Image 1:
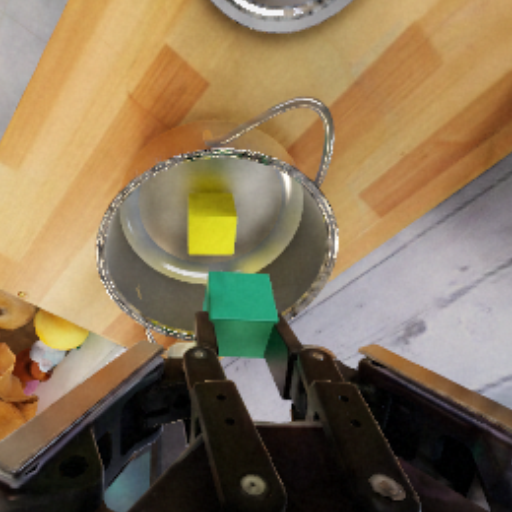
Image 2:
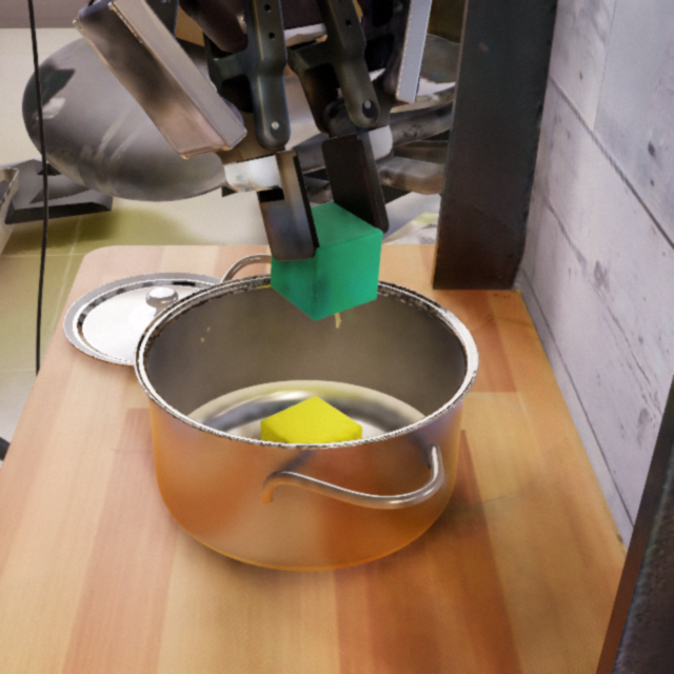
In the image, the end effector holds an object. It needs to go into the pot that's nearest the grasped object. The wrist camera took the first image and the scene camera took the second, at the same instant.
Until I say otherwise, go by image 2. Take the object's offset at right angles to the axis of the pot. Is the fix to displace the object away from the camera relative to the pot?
No
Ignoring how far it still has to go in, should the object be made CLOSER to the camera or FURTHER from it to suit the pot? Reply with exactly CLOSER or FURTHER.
CLOSER
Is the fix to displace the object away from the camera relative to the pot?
No
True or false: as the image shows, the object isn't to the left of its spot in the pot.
True
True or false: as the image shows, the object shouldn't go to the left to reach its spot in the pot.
False
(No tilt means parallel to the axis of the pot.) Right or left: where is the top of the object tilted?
right
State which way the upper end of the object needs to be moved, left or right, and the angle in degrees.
Left, 2 degrees
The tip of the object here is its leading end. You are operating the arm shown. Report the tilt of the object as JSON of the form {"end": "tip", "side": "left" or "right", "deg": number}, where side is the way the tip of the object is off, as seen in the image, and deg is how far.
{"end": "tip", "side": "left", "deg": 2}
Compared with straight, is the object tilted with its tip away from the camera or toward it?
It's tilted with its tip away from the camera.
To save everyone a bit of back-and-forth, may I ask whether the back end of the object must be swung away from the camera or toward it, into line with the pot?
Away
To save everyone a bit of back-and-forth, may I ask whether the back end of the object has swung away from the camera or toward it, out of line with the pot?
Toward
